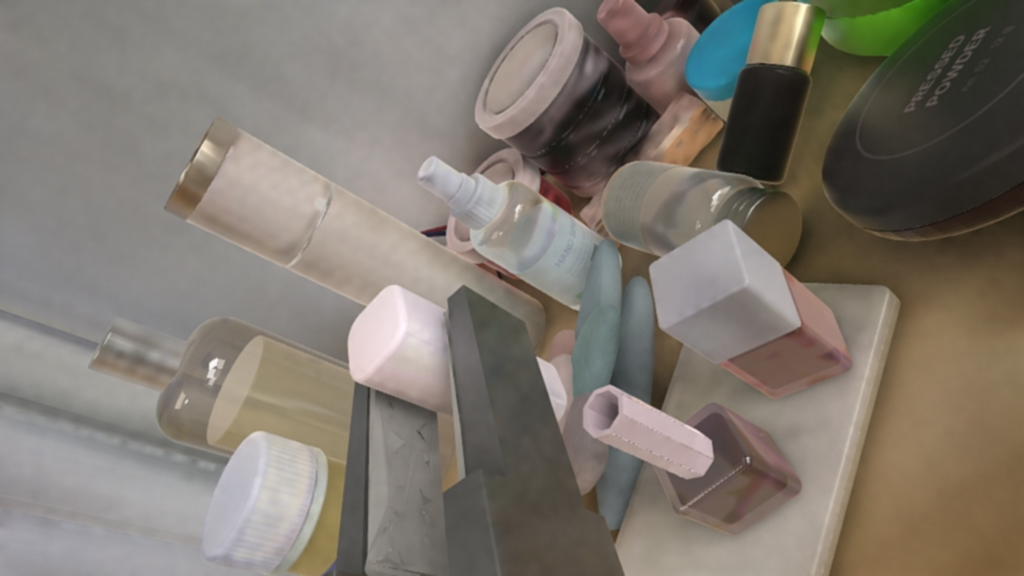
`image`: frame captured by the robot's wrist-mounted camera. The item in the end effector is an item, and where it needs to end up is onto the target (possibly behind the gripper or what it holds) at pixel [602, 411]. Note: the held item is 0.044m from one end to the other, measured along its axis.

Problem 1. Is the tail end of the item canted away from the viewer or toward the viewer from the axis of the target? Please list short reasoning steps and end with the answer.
If it were straight, the item would be seen about 52° from end-on
It's seen about 46° from end-on
Its tail end leans 52 - 46 = 6° toward the viewer, so its leading end points away from the viewer
=> Toward
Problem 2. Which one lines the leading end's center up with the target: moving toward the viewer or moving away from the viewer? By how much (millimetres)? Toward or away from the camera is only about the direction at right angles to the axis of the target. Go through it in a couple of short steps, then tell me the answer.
Leading end at [536, 403], target at [602, 411]
Gap along the axis ≈ 27.6 mm
Pushed straight on, it lands at [617, 440]
Its miss has a component of 25.6 px toward the viewer
Scale that way ≈ 2.9 px/mm
Offset = 25.6 / 2.9 = 8.8 mm
=> Away, 8.8 mm
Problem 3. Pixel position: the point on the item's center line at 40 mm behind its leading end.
[388, 337]
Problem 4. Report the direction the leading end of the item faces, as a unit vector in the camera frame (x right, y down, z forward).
[0.69, 0.41, 0.59]
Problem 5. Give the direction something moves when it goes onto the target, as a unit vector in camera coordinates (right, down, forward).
[0.74, 0.43, 0.52]
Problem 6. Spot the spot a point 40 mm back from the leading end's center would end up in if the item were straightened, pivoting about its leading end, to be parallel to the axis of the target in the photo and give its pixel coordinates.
[380, 332]
